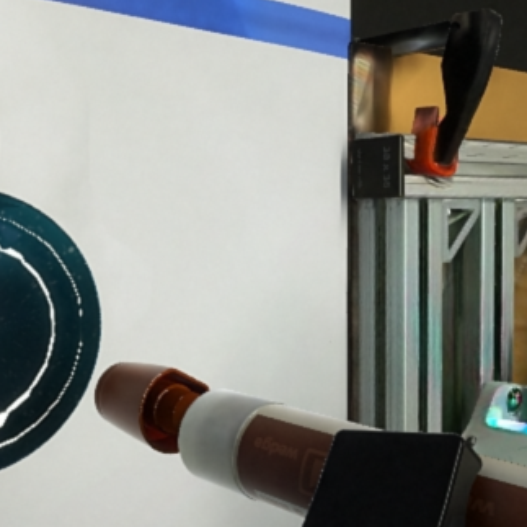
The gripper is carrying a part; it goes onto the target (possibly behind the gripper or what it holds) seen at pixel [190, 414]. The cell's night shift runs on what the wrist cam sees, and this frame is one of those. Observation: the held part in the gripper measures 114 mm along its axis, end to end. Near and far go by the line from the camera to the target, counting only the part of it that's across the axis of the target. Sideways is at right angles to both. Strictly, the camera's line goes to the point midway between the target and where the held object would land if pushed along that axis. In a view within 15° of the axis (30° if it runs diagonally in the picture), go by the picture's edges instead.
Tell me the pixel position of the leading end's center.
[214, 433]
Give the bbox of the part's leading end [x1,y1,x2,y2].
[177, 388, 249, 479]
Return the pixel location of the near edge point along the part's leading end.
[180, 422]
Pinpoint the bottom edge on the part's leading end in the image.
[200, 479]
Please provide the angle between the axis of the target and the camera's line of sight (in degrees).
37°
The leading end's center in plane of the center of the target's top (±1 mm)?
No
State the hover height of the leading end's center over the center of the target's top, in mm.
11.5 mm
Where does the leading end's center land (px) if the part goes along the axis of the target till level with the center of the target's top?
[181, 422]
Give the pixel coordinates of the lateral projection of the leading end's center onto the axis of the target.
[224, 425]
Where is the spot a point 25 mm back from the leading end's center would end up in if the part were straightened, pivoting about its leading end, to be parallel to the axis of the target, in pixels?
[302, 462]
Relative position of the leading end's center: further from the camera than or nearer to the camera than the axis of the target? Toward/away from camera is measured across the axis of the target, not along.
Nearer
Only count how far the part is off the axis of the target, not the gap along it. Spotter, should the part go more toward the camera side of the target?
No
